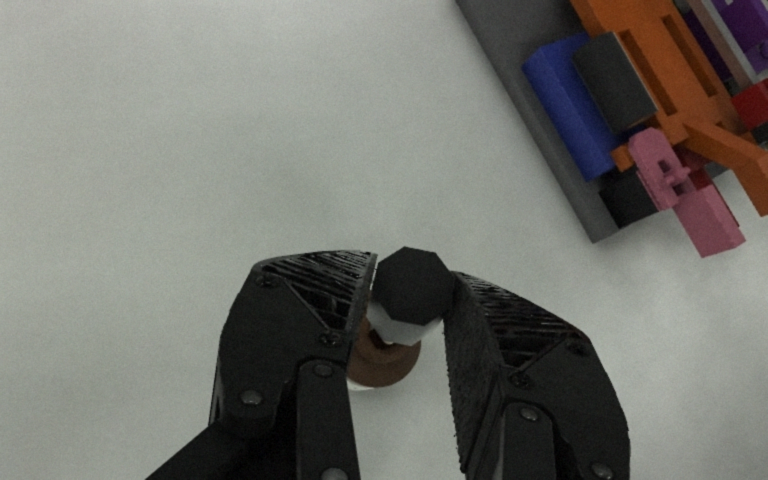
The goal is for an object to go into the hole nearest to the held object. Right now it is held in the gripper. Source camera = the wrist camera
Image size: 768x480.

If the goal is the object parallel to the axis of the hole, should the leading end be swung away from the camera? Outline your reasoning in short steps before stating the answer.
Leading end at (388, 339)
50 mm back along its center line: (405, 304)
If it were straight, that would be at (438, 320)
The difference has a component of 23.5 px towards the camera
At about 2.97 px/mm, that's 23.5 / 2.97 = 7.9 mm
Its back end leans asin(7.9 / 50) = 9° that way, so its leading end points away from the camera
Answer: no
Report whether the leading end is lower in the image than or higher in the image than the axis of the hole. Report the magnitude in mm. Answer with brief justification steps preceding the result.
Leading end at (388, 339), hole at (386, 333)
Gap along the axis ≈ 0.8 mm
Pushed straight in, it lands at (387, 339)
Its miss has a component of 6.7 px down in the image
Scale that way ≈ 2.6 px/mm
Offset = 6.7 / 2.6 = 2.6 mm
Answer: lower, 2.6 mm
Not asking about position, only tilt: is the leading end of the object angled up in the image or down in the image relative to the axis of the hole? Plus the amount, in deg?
down, 10 degrees
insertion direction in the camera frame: [-0.30, 0.27, 0.91]
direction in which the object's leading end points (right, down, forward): [-0.10, 0.37, 0.92]
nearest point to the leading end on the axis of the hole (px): (387, 332)
